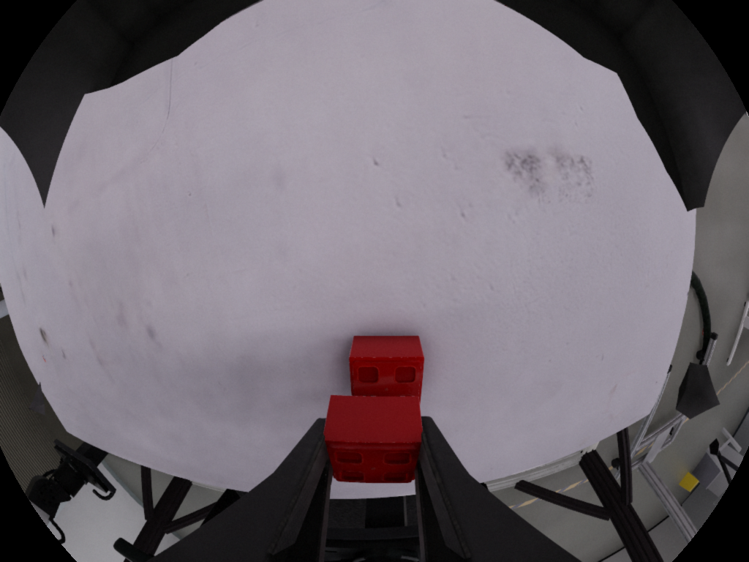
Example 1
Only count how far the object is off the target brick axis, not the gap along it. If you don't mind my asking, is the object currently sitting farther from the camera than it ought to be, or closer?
farther

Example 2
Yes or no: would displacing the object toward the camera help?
Yes

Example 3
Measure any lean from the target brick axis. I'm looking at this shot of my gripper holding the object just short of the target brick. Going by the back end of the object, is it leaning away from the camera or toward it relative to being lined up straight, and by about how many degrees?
Away from the camera, 10.3°

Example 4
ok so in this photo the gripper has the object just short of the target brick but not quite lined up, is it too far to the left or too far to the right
too far to the left

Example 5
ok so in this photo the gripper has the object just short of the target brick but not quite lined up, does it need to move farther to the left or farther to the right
farther to the right
